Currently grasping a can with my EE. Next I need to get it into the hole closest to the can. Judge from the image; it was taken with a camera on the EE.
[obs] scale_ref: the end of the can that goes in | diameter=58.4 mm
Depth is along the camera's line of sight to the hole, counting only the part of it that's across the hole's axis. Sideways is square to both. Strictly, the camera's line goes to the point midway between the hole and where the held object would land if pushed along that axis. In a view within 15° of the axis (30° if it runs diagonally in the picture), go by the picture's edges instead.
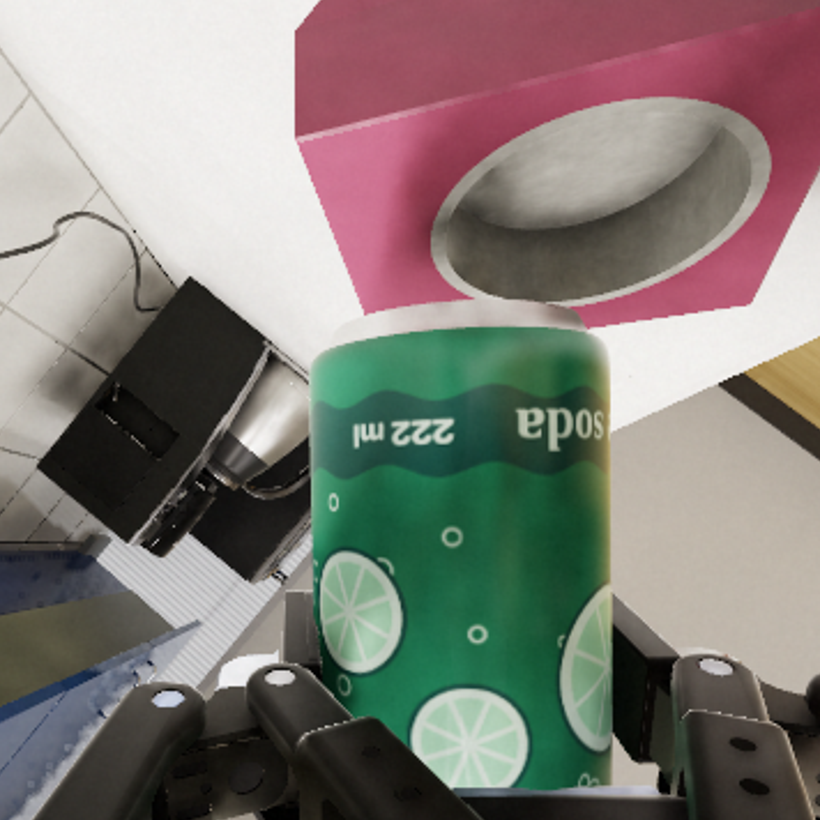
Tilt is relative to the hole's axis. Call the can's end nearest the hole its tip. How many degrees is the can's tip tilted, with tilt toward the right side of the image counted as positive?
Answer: 5°
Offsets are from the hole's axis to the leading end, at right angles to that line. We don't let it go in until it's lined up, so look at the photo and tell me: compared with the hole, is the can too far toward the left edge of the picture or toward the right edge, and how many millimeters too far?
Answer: Toward the left edge, 28.9 mm
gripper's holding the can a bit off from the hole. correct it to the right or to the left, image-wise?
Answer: to the right
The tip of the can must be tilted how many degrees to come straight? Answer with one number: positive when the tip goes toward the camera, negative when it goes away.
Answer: -18°
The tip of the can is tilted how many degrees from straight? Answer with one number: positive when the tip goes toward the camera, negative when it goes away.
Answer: +18°
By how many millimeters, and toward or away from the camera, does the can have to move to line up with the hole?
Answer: 16.3 mm away from the camera.
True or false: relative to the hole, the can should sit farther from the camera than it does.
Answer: True
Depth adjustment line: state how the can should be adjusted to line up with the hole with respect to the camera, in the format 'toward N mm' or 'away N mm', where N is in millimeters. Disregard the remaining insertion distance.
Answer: away 16.3 mm
